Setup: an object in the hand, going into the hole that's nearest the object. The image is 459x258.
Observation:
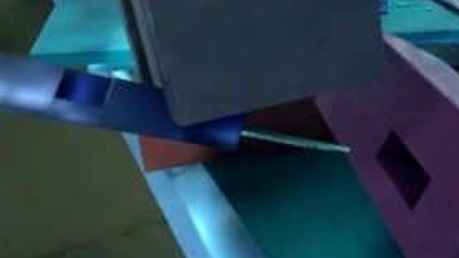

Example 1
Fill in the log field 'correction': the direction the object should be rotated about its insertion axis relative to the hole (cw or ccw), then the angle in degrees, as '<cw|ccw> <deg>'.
cw 27

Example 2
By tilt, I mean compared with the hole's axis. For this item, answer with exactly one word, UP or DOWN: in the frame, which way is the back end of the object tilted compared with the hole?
DOWN

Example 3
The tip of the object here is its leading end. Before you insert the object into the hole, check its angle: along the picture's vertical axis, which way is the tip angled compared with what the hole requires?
Up
